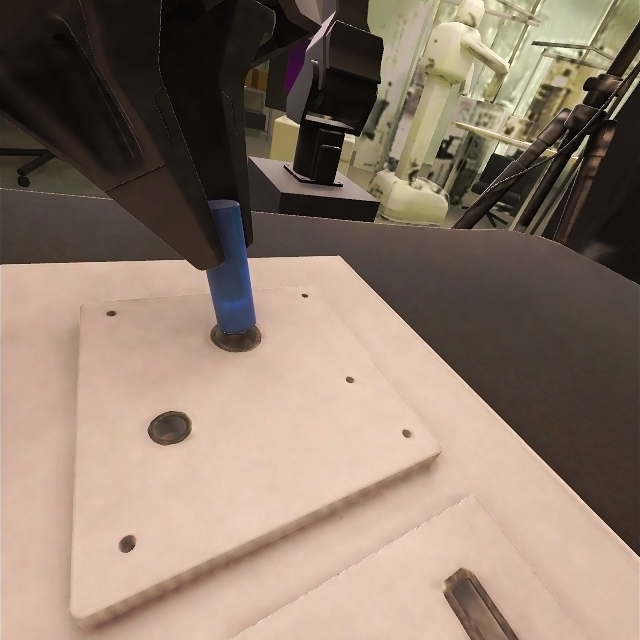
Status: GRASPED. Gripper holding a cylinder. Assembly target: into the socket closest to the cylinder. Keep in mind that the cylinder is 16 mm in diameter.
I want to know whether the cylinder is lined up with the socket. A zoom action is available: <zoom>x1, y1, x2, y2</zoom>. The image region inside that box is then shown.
<zoom>140, 210, 350, 420</zoom>
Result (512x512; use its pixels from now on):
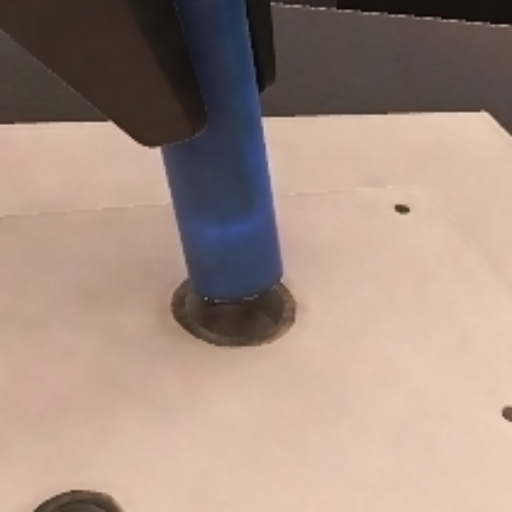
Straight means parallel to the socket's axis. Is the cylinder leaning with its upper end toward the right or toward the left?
Its upper end is leaning toward the left.
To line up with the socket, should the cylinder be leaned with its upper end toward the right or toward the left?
Its upper end should be leaned toward the right.
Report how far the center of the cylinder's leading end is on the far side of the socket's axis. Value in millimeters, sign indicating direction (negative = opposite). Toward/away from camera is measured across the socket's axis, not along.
0.0
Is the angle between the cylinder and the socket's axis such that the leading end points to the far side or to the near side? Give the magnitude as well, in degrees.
7° to the near side
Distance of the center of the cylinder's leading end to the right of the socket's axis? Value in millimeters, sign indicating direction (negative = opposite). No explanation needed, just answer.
-0.1
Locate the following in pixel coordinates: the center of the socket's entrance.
(235, 304)
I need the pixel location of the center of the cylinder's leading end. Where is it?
(237, 277)
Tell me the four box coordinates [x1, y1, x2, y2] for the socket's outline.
[186, 274, 284, 337]
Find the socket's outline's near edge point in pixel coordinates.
(232, 337)
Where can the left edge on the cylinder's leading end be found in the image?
(190, 282)
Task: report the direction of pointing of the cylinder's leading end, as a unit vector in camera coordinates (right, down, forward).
[0.02, 0.85, 0.53]
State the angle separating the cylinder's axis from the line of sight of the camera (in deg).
59
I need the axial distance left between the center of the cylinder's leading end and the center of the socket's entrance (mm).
6.0
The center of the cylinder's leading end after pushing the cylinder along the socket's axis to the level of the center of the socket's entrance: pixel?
(235, 303)
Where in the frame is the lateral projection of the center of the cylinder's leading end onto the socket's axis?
(238, 278)
